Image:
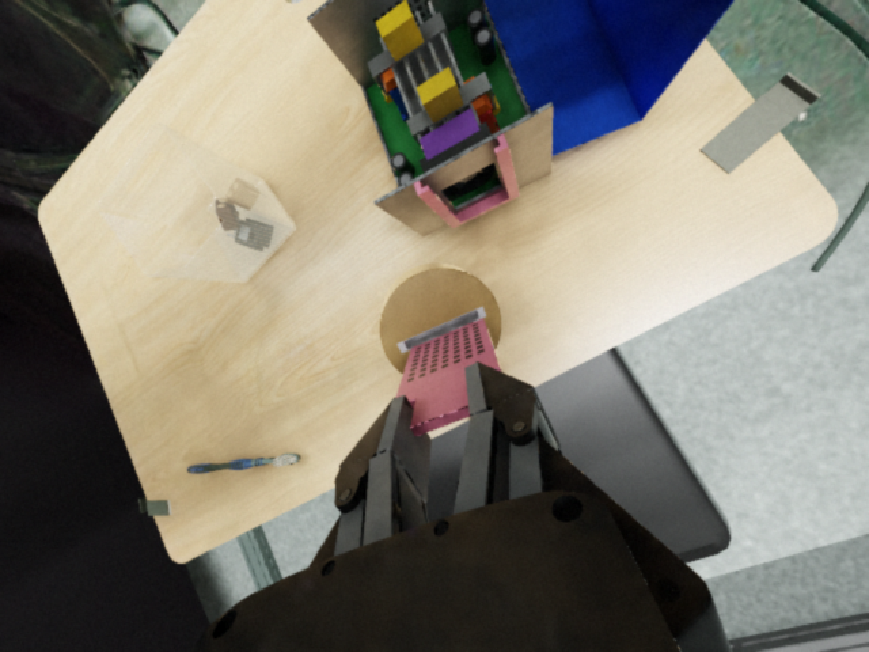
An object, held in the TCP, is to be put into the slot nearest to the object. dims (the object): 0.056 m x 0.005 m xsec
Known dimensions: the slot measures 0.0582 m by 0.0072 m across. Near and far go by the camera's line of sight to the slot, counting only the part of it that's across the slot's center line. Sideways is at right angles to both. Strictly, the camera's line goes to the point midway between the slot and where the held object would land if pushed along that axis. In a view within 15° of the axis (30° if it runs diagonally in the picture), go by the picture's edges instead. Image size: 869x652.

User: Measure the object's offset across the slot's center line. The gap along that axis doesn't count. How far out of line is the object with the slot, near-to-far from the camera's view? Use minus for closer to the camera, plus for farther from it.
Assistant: +3.0 mm
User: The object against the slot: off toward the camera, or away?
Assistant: away
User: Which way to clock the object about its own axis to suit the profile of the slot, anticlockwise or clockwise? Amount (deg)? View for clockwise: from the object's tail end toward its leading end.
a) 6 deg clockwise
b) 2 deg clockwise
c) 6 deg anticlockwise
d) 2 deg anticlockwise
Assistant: b
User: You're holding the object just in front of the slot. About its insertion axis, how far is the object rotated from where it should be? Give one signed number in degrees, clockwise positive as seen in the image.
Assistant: -2°
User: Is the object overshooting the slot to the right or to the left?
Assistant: right
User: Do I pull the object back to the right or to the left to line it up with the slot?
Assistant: left
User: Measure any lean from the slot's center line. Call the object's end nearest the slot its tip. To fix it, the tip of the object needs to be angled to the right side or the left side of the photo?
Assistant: It needs to be angled to the left side.
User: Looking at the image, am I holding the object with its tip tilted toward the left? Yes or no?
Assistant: No
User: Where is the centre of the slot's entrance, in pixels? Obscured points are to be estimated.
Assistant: (442,330)
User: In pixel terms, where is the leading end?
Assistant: (448,335)
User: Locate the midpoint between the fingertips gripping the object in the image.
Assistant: (447,405)
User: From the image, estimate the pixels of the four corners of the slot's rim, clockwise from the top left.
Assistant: (403,341), (476,309), (480,318), (407,350)
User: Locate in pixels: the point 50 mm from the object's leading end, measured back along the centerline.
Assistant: (447,362)
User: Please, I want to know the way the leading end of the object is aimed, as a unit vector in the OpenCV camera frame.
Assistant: [0.05, -0.29, 0.95]
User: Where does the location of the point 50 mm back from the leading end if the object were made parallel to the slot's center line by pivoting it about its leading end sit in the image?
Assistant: (461,361)
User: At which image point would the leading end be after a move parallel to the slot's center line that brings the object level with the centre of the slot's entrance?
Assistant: (446,332)
